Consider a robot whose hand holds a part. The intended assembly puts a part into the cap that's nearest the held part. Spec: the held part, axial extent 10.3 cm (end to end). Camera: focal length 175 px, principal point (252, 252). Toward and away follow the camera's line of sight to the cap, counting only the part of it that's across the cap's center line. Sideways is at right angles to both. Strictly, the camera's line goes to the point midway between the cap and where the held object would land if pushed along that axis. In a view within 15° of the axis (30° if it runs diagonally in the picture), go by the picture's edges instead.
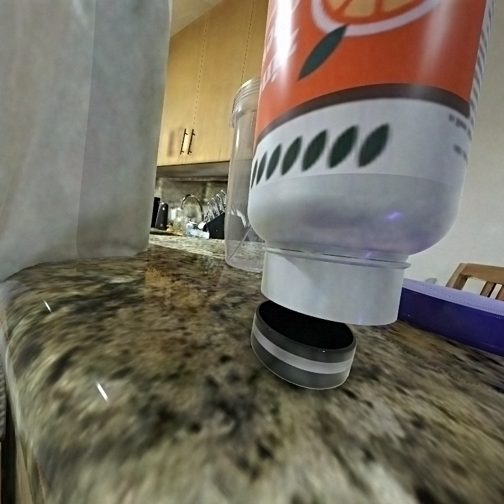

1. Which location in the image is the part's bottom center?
(320, 296)

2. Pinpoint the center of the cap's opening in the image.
(302, 318)

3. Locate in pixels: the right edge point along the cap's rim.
(353, 335)

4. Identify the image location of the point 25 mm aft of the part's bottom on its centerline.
(330, 215)

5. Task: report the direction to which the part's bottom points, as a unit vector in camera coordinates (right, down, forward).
[-0.11, 0.99, 0.06]

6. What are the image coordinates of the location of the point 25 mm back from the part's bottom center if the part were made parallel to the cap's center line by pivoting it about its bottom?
(338, 215)

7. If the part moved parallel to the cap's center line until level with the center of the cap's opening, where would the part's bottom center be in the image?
(309, 343)

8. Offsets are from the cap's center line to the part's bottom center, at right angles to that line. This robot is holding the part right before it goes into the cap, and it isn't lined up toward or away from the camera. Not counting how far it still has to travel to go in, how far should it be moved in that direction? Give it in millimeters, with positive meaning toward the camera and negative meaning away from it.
-16.7 mm

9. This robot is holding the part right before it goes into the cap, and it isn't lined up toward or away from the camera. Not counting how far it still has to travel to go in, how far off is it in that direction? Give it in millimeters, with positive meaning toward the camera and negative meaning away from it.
+16.7 mm

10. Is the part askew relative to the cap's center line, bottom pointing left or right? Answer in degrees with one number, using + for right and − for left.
5

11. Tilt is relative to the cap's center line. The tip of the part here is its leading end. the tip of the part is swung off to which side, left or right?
right
